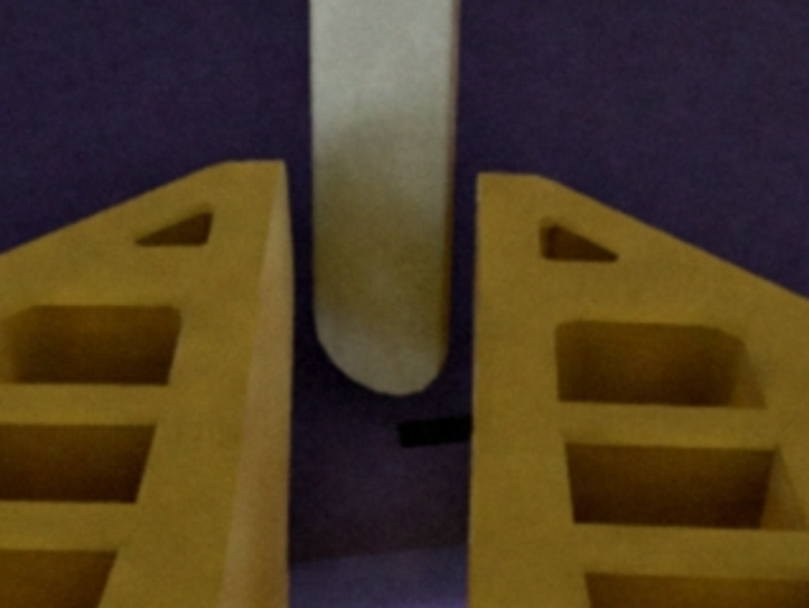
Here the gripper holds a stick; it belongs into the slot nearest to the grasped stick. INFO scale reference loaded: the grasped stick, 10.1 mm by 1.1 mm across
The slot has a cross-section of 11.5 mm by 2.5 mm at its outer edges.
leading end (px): (379, 386)
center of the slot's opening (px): (475, 427)
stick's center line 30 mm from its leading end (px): (383, 32)
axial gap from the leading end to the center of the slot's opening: 0.39 cm
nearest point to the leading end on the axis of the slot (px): (476, 391)
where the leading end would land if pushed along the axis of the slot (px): (380, 422)

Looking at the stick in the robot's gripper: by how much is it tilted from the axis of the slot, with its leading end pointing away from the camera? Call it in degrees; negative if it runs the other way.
-8

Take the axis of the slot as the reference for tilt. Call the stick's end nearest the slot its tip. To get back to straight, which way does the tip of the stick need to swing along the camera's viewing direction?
Away from the camera

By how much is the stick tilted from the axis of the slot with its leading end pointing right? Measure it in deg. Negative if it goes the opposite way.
-1

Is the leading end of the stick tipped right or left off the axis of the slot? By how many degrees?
left, 1°

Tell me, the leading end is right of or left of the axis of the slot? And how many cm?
left, 0.71 cm

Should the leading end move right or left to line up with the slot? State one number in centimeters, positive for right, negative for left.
0.71

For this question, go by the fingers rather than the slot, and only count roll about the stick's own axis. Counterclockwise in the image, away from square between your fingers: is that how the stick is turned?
No

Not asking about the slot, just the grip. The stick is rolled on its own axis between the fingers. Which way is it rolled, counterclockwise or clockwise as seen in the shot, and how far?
Clockwise, 24°

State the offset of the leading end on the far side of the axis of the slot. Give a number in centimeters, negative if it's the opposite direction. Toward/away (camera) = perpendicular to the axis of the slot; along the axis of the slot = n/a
0.02

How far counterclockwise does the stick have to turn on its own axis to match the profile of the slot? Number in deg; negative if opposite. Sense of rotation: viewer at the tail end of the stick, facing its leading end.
34
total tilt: 8°
